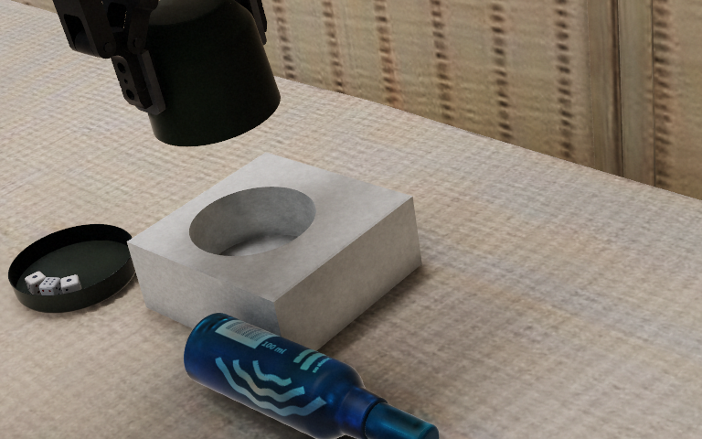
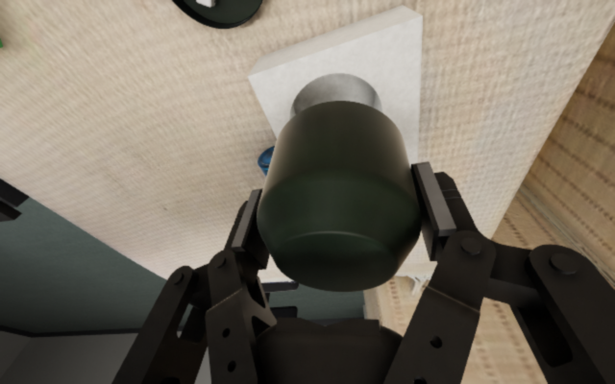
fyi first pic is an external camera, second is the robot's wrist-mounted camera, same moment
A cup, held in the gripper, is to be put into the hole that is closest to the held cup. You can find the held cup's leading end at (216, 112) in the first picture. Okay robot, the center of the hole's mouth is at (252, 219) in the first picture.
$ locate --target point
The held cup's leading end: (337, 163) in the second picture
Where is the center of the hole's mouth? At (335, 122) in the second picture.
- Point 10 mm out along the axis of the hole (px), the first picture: (249, 205)
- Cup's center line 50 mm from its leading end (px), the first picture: (191, 33)
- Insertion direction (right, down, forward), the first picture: [0.15, 0.84, 0.52]
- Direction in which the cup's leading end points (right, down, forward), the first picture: [0.21, 0.82, 0.54]
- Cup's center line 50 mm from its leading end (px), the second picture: (334, 233)
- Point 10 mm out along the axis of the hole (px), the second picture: (335, 128)
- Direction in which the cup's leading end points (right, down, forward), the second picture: [0.11, -0.70, 0.70]
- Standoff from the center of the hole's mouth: 70.2 mm
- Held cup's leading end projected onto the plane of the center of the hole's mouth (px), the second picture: (332, 110)
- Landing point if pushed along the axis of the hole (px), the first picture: (240, 214)
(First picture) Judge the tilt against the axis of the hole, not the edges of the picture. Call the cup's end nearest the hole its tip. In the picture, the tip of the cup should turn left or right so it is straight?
left
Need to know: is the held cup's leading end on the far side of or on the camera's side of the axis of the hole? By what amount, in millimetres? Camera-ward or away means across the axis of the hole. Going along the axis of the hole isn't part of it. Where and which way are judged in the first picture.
Far side, 9.1 mm
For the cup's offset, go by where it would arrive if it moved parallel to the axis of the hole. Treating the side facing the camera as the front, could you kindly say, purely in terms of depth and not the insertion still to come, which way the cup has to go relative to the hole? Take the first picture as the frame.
Toward the front
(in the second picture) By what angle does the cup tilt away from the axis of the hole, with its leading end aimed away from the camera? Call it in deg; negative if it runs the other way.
1
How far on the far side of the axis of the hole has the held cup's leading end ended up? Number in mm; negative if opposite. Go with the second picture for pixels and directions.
-11.1
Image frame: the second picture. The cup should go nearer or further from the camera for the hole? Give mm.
Further, 11.1 mm.
